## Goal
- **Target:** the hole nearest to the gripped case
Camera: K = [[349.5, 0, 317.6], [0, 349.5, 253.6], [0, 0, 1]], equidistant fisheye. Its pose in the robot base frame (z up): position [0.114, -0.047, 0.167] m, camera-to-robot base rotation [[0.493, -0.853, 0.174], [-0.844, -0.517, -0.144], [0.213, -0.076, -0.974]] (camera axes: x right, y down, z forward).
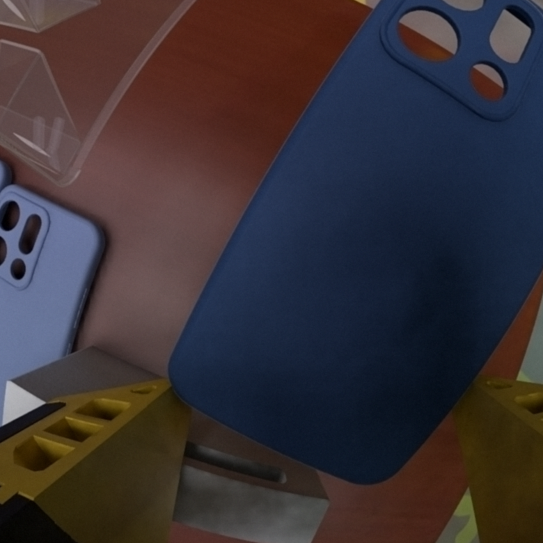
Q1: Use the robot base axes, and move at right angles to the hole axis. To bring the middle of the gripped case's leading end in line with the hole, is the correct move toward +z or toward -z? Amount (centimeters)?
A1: 1.1 cm -z
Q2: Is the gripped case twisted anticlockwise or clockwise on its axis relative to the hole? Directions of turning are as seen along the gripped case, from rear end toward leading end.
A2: clockwise
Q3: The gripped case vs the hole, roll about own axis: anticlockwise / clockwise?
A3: clockwise
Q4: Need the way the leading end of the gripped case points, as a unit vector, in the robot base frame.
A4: [-0.96, -0.03, -0.28]
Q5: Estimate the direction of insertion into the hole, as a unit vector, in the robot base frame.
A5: [-0.98, -0.18, 0.00]
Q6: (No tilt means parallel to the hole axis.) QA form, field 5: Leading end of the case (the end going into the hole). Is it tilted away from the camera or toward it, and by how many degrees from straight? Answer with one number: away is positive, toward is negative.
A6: 16°
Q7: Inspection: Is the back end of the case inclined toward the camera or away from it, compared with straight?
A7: The back end is inclined 16° toward the camera.
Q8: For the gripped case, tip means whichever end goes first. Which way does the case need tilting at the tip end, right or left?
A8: Right
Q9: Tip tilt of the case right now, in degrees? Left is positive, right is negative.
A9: +10°
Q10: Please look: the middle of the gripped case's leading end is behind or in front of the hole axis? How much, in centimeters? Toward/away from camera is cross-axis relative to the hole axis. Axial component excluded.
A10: 0.8 cm in front
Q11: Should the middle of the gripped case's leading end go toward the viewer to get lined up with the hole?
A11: no
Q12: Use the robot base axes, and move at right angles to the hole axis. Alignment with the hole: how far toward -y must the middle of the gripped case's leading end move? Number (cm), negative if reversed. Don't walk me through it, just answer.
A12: -2.6
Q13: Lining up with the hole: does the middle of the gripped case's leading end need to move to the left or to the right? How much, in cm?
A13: 2.7 cm left
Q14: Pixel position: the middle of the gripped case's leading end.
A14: [272, 442]
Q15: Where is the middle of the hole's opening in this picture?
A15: [177, 445]
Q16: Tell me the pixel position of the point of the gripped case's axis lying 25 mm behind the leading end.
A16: [317, 380]
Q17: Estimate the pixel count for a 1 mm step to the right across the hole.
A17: 3.1
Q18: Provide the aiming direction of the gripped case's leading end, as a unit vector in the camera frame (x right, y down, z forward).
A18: [-0.51, 0.85, 0.11]
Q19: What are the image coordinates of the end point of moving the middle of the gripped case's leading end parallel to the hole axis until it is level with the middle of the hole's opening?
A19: [256, 485]
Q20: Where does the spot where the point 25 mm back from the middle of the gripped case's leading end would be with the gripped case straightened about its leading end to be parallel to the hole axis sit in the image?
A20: [301, 365]
